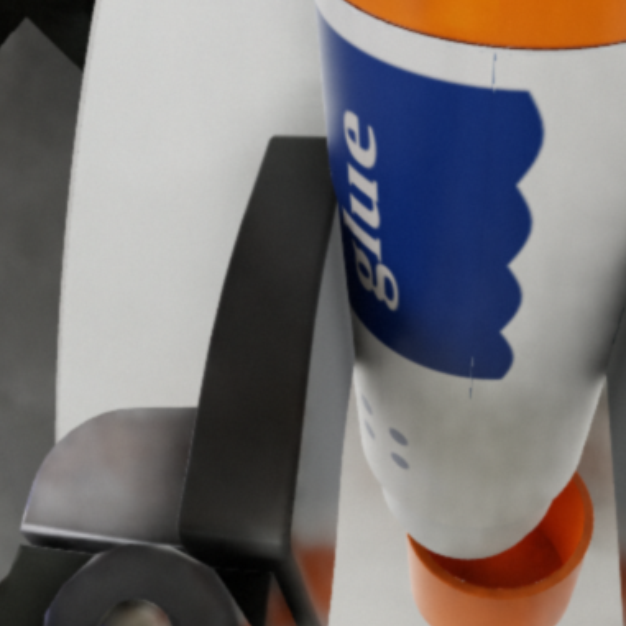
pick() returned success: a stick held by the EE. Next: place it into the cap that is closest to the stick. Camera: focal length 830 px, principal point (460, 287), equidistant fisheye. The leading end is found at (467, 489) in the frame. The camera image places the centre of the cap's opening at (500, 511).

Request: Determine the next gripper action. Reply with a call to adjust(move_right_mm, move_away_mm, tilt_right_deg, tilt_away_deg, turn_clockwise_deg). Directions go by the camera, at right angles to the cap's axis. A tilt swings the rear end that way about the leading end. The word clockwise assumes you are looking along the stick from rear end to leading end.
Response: adjust(4.9, -0.6, -1, 4, 0)
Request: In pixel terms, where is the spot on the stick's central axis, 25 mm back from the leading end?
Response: (475, 391)
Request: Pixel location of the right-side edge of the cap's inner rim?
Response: (585, 517)
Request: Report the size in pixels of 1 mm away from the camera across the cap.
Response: 6.1
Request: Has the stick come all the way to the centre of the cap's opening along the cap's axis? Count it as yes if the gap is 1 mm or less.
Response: No
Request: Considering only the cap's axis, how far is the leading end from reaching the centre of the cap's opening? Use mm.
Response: 5 mm
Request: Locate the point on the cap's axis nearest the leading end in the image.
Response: (501, 495)
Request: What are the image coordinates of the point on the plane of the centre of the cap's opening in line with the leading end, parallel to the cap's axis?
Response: (466, 505)
